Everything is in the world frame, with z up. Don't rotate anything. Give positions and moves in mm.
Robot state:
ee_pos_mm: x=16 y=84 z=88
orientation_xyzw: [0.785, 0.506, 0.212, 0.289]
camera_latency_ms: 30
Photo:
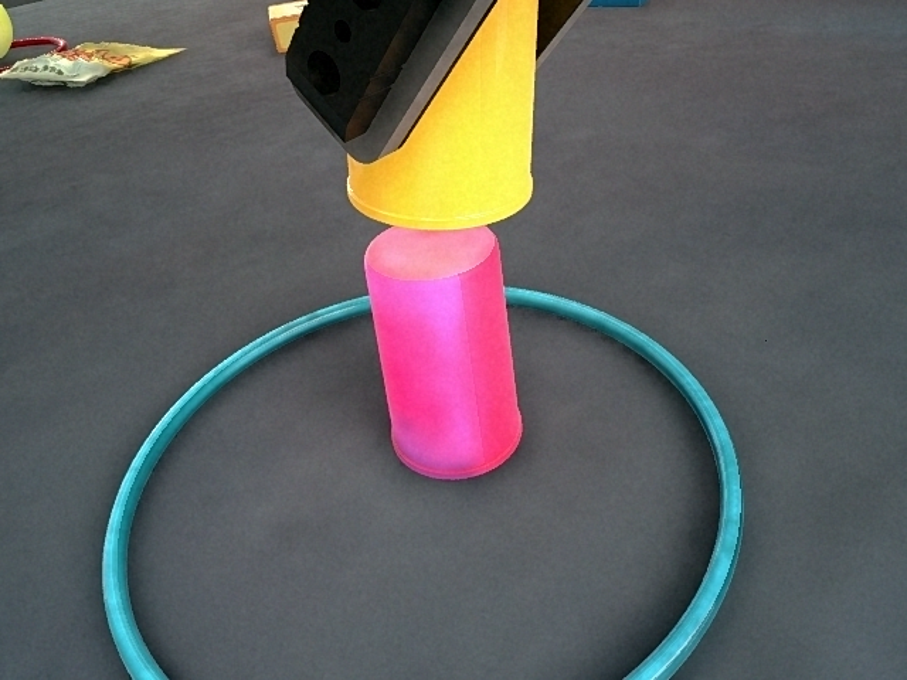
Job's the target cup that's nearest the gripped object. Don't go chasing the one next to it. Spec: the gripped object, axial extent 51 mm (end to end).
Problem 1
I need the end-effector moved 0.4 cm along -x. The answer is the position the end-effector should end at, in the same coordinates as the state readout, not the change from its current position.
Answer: x=12 y=84 z=88
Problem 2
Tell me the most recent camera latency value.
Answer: 30 ms
